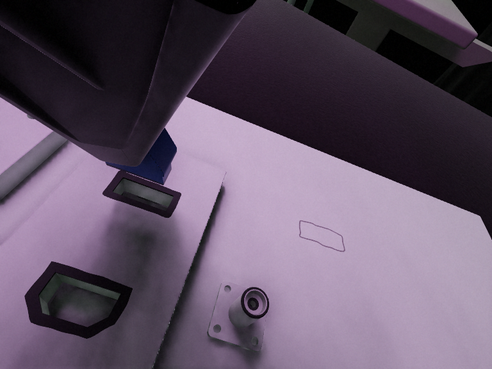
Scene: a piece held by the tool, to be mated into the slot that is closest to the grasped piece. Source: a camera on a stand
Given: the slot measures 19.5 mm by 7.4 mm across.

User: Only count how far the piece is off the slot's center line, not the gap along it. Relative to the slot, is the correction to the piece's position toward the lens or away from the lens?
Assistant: Toward the lens

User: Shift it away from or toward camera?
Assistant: Toward

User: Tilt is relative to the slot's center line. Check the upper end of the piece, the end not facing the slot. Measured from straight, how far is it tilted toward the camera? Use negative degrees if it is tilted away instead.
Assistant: 13°

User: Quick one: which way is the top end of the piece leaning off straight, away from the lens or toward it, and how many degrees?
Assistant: Toward the lens, 13°

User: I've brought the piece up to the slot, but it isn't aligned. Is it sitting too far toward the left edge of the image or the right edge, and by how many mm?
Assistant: The left edge, 1.4 mm

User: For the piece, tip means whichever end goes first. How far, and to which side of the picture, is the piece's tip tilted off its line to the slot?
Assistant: 7° to the right
